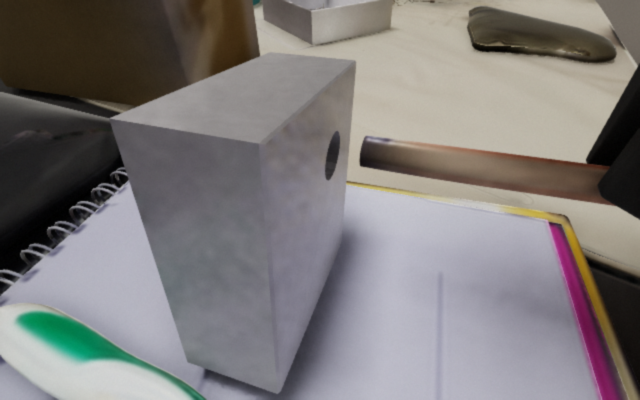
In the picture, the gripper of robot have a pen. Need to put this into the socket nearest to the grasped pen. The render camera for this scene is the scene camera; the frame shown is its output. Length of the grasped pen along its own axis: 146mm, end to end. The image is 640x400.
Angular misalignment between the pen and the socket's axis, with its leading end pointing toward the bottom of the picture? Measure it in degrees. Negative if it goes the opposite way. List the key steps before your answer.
Leading end at (363, 150)
50 mm back along its center line: (564, 179)
If it were straight, that would be at (561, 182)
The difference has a component of 3.4 px toward the top of the picture
At about 4.15 px/mm, that's 3.4 / 4.15 = 0.8 mm
Its back end leans asin(0.8 / 50) = 1° that way, so its leading end points toward the bottom of the picture
=> 1

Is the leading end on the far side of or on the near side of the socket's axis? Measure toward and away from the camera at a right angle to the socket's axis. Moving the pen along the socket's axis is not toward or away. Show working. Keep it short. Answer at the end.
Leading end at (363, 150), socket at (332, 155)
Gap along the axis ≈ 7.8 mm
Pushed straight in, it lands at (336, 146)
Its miss has a component of 2.2 px to the far side
Scale that way ≈ 0.78 px/mm
Offset = 2.2 / 0.78 = 2.8 mm
=> Far side

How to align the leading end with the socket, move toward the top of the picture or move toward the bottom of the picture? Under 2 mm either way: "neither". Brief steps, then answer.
Leading end at (363, 150), socket at (332, 155)
Gap along the axis ≈ 7.8 mm
Pushed straight in, it lands at (336, 146)
Its miss has a component of 9.7 px toward the top of the picture
Scale that way ≈ 3.55 px/mm
Offset = 9.7 / 3.55 = 2.7 mm
=> Down

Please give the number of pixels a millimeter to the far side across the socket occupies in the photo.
0.8

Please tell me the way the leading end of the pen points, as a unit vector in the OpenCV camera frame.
[-0.94, -0.18, 0.27]

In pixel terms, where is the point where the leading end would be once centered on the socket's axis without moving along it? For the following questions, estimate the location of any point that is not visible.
(360, 160)
